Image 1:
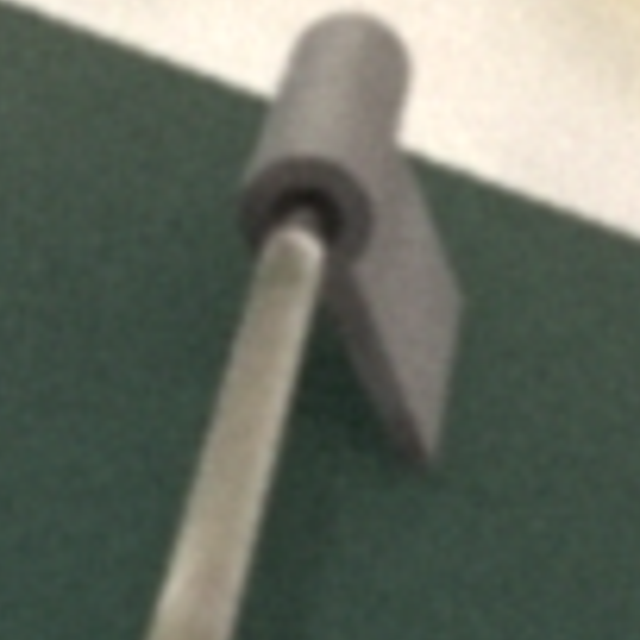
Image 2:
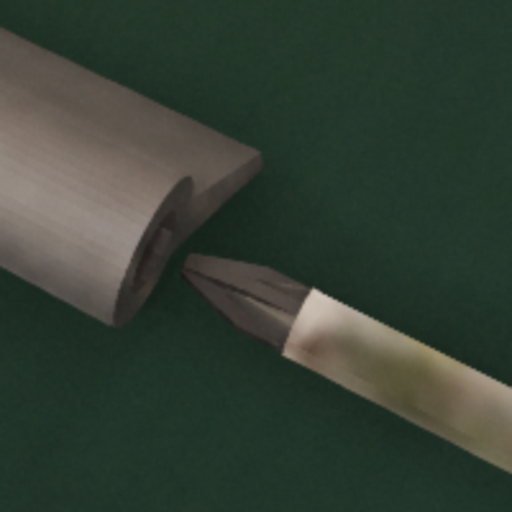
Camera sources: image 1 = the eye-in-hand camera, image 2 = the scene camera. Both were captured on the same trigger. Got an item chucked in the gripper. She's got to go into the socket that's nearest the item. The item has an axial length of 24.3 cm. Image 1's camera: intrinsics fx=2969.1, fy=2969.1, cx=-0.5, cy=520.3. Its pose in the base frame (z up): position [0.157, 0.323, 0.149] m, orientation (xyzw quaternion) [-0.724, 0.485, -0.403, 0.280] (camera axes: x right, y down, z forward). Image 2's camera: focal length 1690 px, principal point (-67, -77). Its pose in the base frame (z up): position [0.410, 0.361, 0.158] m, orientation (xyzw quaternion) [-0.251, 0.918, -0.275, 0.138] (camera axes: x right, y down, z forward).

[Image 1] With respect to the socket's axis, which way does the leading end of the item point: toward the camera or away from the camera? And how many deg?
Toward, 1 deg
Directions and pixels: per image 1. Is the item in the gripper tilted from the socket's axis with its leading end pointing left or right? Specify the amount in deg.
Left, 1 deg
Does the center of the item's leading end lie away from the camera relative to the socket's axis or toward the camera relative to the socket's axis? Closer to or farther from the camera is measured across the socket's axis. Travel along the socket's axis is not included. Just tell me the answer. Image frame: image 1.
Toward
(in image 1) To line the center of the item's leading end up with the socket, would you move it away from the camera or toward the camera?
Away
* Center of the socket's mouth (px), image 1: (305, 218)
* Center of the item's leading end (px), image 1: (304, 216)
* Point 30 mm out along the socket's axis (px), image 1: (268, 343)
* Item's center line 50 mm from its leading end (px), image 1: (247, 451)
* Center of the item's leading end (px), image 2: (185, 264)
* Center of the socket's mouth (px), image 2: (154, 251)
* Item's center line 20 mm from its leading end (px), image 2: (418, 380)
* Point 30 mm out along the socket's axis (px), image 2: (502, 431)
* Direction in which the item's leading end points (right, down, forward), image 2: [-0.85, -0.38, 0.37]
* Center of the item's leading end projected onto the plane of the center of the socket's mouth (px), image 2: (151, 247)
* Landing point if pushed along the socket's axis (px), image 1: (307, 204)
